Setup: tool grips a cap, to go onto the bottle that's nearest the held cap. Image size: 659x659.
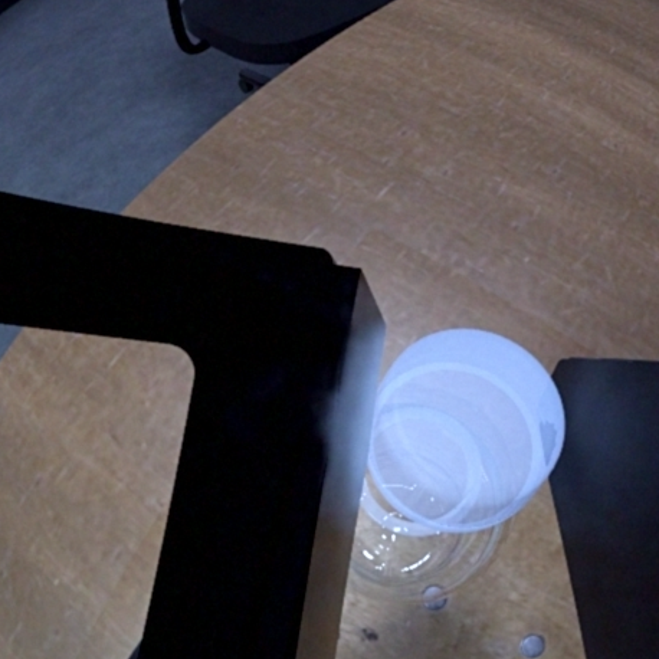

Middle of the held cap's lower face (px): (455,442)
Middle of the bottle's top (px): (417,469)
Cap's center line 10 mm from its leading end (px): (470,419)
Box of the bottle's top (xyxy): [350, 406, 482, 535]
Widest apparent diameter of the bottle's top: 134 px
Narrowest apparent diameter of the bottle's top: 129 px
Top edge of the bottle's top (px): (418,405)
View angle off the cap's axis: 22°
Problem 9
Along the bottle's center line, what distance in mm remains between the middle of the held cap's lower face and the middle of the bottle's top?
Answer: Can't tell exactly from nearly end-on: roughly 33 to 45 mm. A look from the side would settle it.
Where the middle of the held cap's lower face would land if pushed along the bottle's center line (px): (431,480)
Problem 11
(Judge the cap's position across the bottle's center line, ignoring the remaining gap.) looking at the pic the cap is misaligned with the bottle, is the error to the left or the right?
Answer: to the right
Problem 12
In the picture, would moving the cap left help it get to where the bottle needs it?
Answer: Yes
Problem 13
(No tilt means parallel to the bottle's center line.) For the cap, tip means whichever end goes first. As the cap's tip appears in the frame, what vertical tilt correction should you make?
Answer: Tip tilted up
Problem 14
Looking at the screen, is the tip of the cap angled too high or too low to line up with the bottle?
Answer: Too low
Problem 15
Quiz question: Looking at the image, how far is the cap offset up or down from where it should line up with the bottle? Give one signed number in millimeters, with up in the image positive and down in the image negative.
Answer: -2.3 mm
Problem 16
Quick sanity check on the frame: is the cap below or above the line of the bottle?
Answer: Below
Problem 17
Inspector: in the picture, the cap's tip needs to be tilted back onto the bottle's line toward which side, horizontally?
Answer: Right
